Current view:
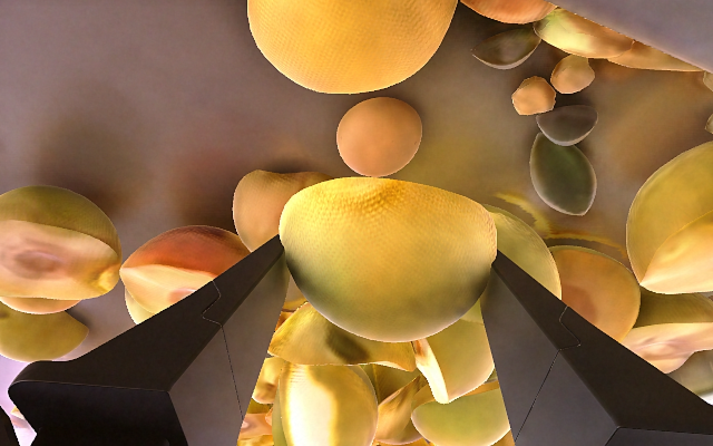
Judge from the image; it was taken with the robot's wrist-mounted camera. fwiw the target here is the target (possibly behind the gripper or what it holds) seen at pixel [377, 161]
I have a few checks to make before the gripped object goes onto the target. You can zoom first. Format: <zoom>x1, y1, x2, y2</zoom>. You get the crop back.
<zoom>210, 70, 530, 390</zoom>
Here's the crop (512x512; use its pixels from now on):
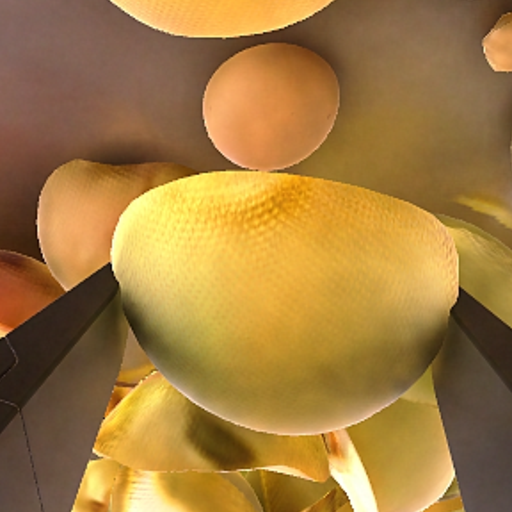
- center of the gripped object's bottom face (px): [280, 263]
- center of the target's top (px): [268, 146]
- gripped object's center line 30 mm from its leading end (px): [275, 414]
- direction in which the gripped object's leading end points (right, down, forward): [0.07, -0.83, 0.55]
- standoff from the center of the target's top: 33.3 mm
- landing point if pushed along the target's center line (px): [284, 138]
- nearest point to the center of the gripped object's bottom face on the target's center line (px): [263, 270]

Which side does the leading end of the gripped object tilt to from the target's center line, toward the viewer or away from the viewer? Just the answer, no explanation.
toward

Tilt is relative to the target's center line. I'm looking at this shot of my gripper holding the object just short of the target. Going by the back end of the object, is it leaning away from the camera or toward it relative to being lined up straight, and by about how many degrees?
Away from the camera, 4°

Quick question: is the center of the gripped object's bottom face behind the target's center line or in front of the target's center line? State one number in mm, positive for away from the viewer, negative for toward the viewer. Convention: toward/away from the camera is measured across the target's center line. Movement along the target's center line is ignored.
-2.6

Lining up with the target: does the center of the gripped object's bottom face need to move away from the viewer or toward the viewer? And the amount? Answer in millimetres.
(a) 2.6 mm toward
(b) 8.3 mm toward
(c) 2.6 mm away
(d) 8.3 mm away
c

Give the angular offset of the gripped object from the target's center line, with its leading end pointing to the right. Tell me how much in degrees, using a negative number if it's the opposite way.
1

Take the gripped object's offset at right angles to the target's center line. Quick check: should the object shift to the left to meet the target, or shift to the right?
It should shift to the left.
